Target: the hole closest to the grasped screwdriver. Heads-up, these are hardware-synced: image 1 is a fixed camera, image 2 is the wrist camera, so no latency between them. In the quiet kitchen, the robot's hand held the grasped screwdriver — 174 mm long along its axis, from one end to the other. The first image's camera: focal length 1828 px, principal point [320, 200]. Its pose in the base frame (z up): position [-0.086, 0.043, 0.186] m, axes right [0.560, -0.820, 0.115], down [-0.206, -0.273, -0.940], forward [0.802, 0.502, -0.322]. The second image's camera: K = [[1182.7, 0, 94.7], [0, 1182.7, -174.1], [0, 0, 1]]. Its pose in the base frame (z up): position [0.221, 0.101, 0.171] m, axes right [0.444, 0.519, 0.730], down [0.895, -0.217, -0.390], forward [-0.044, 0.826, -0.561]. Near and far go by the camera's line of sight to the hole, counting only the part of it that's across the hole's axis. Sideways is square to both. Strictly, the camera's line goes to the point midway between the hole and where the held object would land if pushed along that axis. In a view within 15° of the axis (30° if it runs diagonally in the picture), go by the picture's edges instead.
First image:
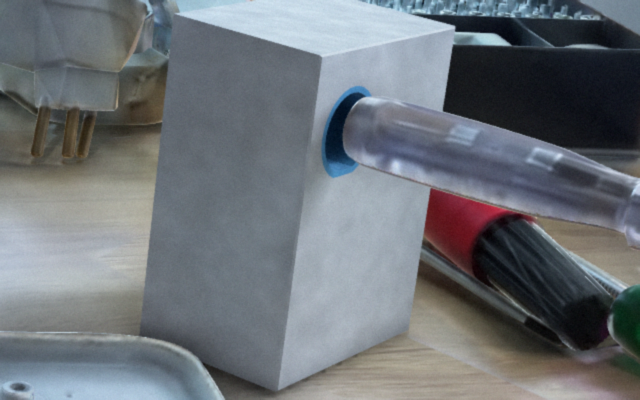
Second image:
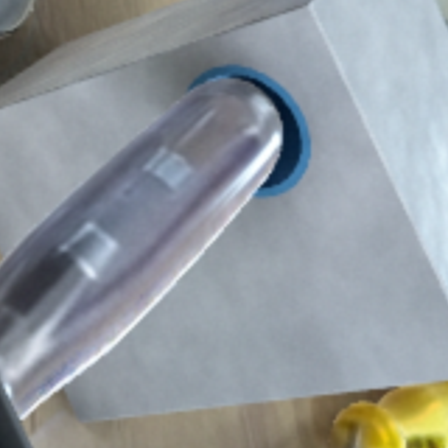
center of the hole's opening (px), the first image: [348, 132]
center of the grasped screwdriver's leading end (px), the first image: [355, 126]
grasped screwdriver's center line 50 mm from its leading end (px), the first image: [544, 182]
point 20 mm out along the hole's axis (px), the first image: [420, 154]
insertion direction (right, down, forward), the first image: [-0.82, -0.27, 0.50]
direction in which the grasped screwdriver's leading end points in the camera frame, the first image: [-0.81, -0.26, 0.52]
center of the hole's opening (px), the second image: [244, 131]
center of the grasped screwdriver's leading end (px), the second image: [241, 119]
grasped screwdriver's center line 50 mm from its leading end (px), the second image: [70, 287]
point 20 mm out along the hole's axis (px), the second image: [187, 190]
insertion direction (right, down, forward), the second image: [0.52, -0.22, 0.83]
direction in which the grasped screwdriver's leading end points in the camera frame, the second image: [0.52, -0.20, 0.83]
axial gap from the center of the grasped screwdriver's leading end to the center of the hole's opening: 3.5 mm
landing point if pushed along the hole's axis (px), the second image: [251, 110]
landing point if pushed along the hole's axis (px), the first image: [343, 122]
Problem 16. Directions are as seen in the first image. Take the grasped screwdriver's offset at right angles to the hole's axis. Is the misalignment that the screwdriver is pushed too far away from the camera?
No
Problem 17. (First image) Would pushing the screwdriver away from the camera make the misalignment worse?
No
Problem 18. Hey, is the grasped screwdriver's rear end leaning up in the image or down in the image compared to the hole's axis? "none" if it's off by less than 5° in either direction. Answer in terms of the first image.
none
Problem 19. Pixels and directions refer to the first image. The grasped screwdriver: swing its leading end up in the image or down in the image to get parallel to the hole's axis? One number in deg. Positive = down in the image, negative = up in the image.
0
